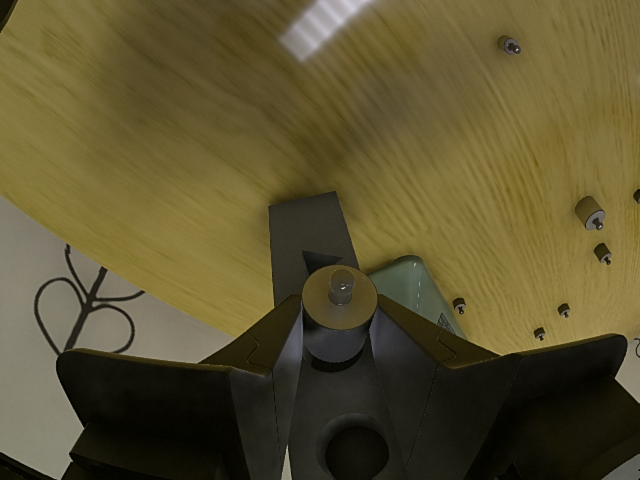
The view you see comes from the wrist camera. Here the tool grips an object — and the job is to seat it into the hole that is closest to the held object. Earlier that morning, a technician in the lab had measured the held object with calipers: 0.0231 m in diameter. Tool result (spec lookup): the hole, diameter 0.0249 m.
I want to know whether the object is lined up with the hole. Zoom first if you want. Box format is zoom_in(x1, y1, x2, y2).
zoom_in(240, 230, 440, 430)
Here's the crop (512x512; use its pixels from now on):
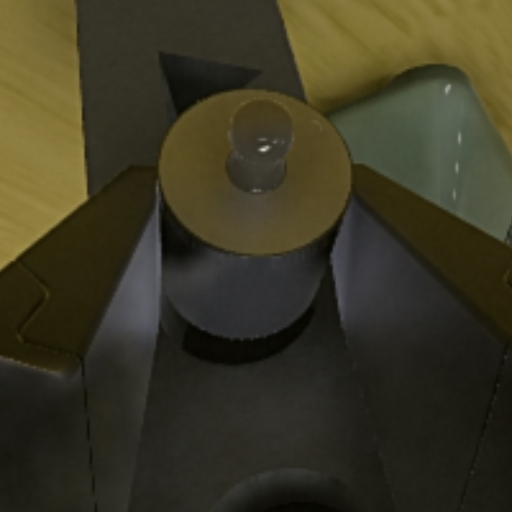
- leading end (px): (240, 263)
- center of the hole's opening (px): (236, 288)
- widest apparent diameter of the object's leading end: 162 px
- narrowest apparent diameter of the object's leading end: 145 px
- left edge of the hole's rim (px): (156, 310)
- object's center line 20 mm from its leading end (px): (251, 196)
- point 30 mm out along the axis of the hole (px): (204, 179)
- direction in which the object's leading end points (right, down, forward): [-0.03, 0.65, 0.76]
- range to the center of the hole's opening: 12.9 cm
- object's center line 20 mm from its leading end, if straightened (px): (219, 188)
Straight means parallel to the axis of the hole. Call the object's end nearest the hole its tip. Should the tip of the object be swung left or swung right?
It should be swung right.
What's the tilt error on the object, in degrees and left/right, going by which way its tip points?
10° left
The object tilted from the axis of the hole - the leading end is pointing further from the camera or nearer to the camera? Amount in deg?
6° further
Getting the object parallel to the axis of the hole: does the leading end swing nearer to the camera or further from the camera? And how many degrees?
6° nearer
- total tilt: 12°
